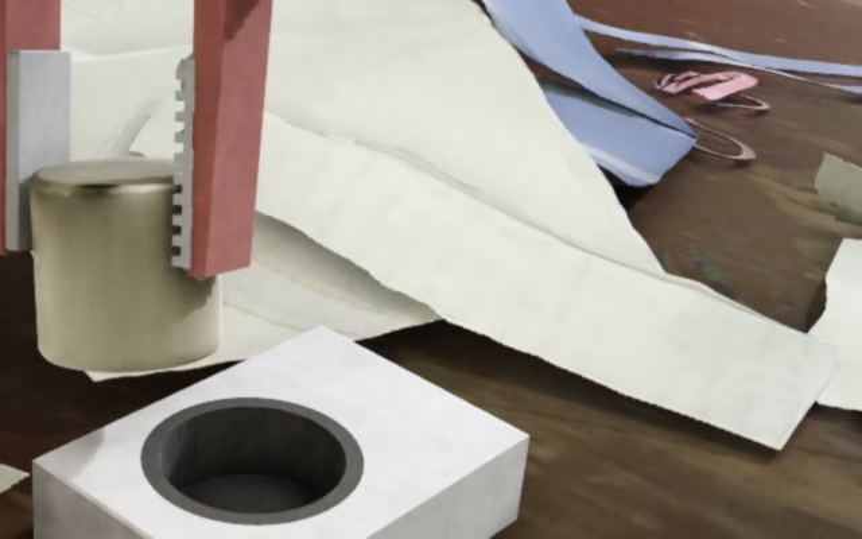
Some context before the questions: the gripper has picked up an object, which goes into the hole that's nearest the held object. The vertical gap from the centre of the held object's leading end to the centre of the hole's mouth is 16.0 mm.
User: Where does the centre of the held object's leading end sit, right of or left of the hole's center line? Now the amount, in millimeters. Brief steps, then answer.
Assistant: Leading end at [131, 348], hole at [253, 457]
Gap along the axis ≈ 16.0 mm
Pushed straight in, it lands at [130, 412]
Its miss has a component of 124.1 px left
Scale that way ≈ 4.79 px/mm
Offset = 124.1 / 4.79 = 25.9 mm
=> Left, 25.9 mm

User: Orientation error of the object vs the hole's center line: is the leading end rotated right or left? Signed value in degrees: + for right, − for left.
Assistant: 4

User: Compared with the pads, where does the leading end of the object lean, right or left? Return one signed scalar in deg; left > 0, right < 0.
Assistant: 0

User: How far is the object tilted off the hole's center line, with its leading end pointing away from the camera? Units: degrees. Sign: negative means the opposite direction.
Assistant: -14

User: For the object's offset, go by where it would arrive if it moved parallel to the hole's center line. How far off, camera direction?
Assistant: 16.0 mm too far from the camera.

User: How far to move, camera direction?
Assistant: 16.0 mm toward the camera.

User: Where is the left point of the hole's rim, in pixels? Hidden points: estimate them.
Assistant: [158, 455]

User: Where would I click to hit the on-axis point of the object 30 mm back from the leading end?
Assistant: [126, 207]

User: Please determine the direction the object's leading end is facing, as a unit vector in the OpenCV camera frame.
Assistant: [-0.01, 0.97, 0.24]

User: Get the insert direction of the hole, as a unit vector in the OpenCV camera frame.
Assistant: [-0.10, 0.88, 0.46]

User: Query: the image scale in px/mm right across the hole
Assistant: 4.8

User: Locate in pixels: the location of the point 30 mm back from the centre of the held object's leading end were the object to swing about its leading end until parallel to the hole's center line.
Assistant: [133, 220]

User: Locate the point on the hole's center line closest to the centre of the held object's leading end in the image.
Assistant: [257, 392]

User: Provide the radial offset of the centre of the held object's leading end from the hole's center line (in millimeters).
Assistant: 30.4 mm
